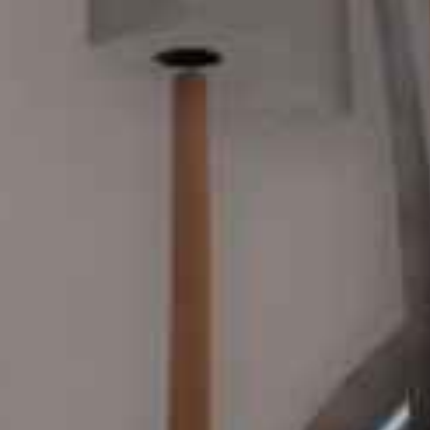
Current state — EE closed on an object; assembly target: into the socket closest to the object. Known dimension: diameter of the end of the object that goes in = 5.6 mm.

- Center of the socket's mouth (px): (188, 58)
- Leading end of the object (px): (189, 73)
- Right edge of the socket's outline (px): (220, 58)
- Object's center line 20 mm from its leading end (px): (190, 218)
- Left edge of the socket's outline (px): (155, 59)
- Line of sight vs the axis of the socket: 73°
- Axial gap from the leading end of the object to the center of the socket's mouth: 1.7 mm
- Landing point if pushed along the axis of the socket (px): (189, 61)
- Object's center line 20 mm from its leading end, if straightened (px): (192, 218)
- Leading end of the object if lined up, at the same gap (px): (188, 70)
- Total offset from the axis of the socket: 1.6 mm
